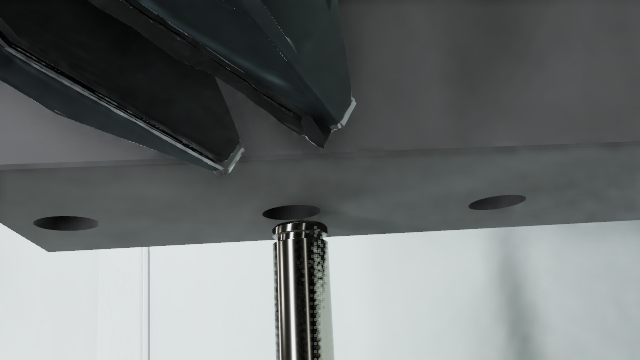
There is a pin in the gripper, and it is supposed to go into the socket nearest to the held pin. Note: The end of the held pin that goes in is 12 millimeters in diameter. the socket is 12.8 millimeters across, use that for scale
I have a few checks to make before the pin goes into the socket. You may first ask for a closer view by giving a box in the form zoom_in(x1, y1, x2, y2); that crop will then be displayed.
zoom_in(170, 130, 400, 360)
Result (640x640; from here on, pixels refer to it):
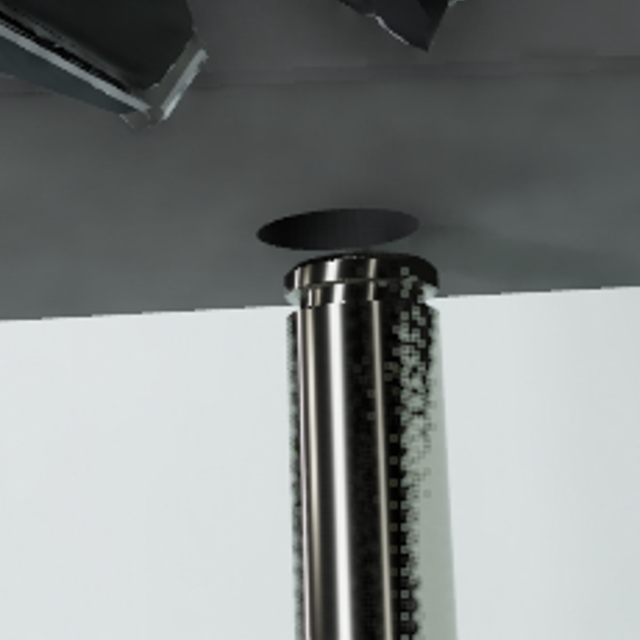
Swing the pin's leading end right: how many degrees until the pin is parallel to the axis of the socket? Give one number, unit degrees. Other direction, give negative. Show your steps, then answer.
Leading end at [361, 268]
20 mm back along its center line: [371, 529]
If it were straight, that would be at [379, 529]
The difference has a component of 7.5 px left
At about 13.39 px/mm, that's 7.5 / 13.39 = 0.6 mm
Its back end leans asin(0.6 / 20) = 2° that way, so its leading end points right
Answer: -2
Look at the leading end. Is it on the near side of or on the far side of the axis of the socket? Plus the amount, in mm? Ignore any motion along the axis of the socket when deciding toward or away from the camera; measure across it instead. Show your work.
Leading end at [361, 268], socket at [339, 230]
Gap along the axis ≈ 2.8 mm
Pushed straight in, it lands at [358, 234]
Its miss has a component of 5.1 px to the far side
Scale that way ≈ 3.13 px/mm
Offset = 5.1 / 3.13 = 1.6 mm
Answer: 1.6 mm to the far side
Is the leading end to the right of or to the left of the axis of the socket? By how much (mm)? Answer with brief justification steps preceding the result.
Leading end at [361, 268], socket at [339, 230]
Gap along the axis ≈ 2.8 mm
Pushed straight in, it lands at [358, 234]
Its miss has a component of 19.3 px right
Scale that way ≈ 12.78 px/mm
Offset = 19.3 / 12.78 = 1.5 mm
Answer: 1.5 mm right
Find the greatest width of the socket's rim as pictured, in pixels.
164
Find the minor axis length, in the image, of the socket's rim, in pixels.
41
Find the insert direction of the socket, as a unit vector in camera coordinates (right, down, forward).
[-0.08, -0.95, 0.29]
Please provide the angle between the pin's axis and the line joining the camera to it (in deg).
77
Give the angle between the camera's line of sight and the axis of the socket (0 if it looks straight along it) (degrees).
76
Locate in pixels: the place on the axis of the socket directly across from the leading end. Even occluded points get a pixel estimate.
[341, 265]
